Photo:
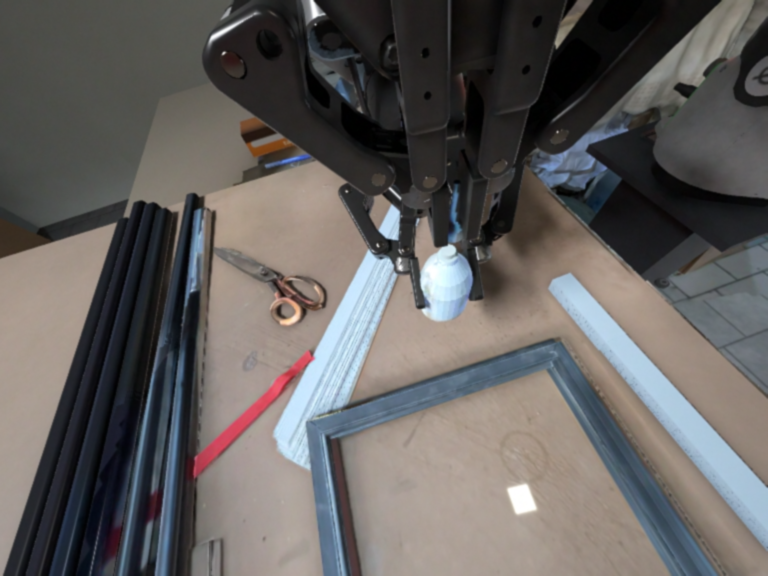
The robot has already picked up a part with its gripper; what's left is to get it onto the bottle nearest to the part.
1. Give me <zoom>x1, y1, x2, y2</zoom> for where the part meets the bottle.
<zoom>400, 170, 530, 300</zoom>
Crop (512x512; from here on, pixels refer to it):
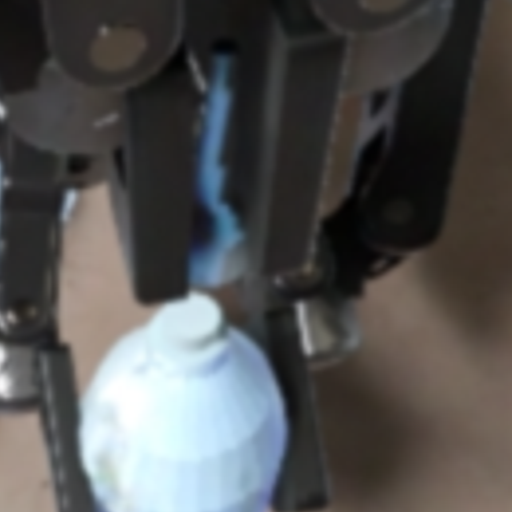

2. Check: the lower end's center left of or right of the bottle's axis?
right

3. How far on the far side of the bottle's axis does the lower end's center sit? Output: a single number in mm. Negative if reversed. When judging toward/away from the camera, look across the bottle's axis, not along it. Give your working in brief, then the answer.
Lower end at (207, 248), bottle at (190, 315)
Gap along the axis ≈ 24.4 mm
Pushed straight on, it lands at (194, 356)
Its miss has a component of 40.3 px toward the camera
Scale that way ≈ 5.15 px/mm
Offset = 40.3 / 5.15 = 7.8 mm
=> -7.8

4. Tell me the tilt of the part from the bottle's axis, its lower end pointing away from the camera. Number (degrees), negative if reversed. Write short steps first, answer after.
Lower end at (207, 248)
30 mm back along its center line: (226, 60)
If it were straight, that would be at (229, 62)
The difference has a component of 2.2 px away from the camera
At about 6.19 px/mm, that's 2.2 / 6.19 = 0.4 mm
Its top leans asin(0.4 / 30) = 1° that way, so its lower end points toward the camera
=> -1

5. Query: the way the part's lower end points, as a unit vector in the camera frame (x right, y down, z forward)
[0.15, 0.51, 0.85]
